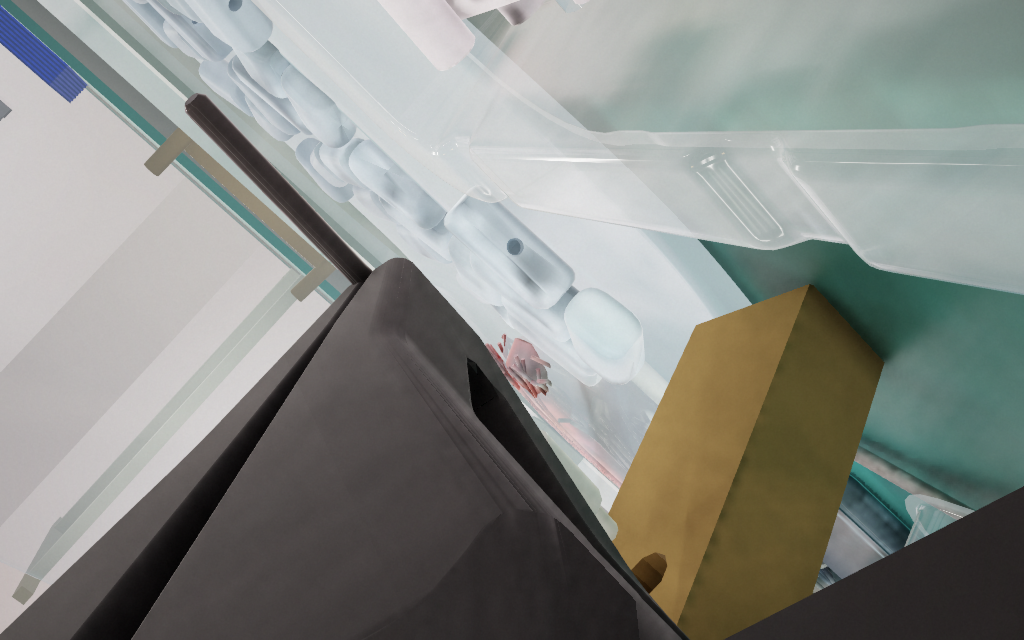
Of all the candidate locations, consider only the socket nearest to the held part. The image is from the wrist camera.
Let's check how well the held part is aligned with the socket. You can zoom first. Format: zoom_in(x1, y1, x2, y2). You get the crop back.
zoom_in(580, 500, 710, 630)
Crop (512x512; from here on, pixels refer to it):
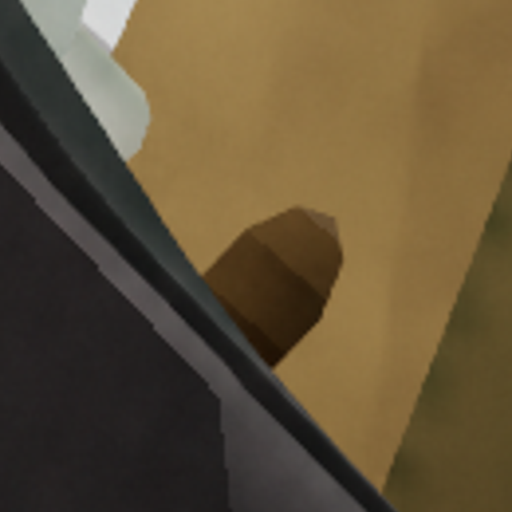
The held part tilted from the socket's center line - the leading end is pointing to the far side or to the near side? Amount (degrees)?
17° to the far side
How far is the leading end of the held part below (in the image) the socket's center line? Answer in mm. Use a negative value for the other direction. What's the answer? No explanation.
-0.8
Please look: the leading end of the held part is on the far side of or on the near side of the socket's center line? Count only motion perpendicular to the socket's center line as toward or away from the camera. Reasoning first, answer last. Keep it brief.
Leading end at (113, 135), socket at (258, 298)
Gap along the axis ≈ 6.7 mm
Pushed straight in, it lands at (254, 260)
Its miss has a component of 27.5 px to the far side
Scale that way ≈ 17.22 px/mm
Offset = 27.5 / 17.22 = 1.6 mm
=> Far side
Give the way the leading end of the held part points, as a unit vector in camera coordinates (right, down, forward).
[0.54, 0.63, 0.56]
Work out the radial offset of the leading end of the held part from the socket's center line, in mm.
1.8
